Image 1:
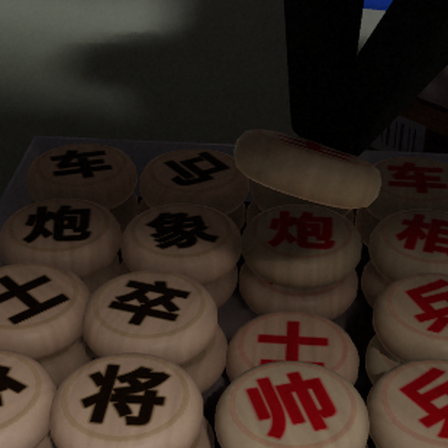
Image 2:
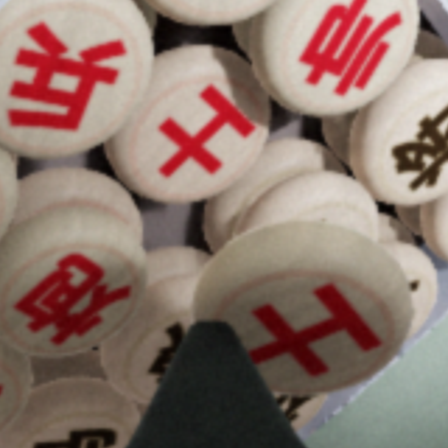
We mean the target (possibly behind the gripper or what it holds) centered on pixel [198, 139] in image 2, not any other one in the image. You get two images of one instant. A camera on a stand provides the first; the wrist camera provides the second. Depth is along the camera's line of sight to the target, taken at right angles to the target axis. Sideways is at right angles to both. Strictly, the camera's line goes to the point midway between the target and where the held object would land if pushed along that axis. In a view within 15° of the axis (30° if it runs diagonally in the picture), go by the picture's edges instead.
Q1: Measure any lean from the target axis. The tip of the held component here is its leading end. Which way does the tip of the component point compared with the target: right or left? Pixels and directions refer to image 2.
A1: Right

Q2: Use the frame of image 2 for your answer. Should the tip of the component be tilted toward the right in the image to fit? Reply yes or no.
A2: no
